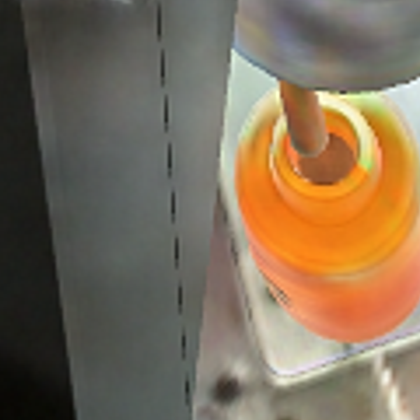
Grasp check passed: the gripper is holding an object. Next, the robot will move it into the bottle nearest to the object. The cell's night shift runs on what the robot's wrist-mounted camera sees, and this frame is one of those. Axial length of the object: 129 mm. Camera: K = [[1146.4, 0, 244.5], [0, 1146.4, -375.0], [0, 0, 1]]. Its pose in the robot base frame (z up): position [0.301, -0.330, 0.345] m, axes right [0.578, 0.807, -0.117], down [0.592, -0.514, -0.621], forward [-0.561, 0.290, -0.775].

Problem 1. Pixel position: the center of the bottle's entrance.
(321, 144)

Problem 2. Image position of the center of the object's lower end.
(308, 138)

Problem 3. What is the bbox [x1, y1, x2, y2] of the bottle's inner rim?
[285, 106, 358, 183]

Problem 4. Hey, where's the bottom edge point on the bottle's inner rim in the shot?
(323, 183)

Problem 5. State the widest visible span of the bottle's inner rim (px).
77 px

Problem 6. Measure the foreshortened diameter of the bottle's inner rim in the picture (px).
71 px

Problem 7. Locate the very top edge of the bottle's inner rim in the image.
(320, 105)

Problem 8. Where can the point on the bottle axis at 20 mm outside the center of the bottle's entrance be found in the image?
(315, 115)

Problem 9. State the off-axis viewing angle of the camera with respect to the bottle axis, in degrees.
15°

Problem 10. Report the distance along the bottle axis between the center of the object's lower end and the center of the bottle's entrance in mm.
Unclear when looking along the axis: probably 12 to 38 mm. A side view would settle it.

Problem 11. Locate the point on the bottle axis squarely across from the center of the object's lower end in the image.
(310, 98)

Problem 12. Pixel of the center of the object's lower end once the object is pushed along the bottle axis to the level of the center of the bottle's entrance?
(319, 180)

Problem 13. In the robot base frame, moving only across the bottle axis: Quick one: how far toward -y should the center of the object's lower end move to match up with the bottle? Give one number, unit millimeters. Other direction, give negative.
-4.5

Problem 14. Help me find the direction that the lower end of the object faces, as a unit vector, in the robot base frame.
[-0.05, -0.09, -0.99]

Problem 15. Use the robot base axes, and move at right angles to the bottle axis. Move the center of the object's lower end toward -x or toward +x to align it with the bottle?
-x

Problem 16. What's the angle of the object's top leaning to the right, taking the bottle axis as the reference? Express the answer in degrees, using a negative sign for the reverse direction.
6

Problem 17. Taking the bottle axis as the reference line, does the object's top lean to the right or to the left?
Right

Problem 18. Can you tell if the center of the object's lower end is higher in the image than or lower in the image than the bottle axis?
Lower

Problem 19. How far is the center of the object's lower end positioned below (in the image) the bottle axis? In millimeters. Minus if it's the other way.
6.8
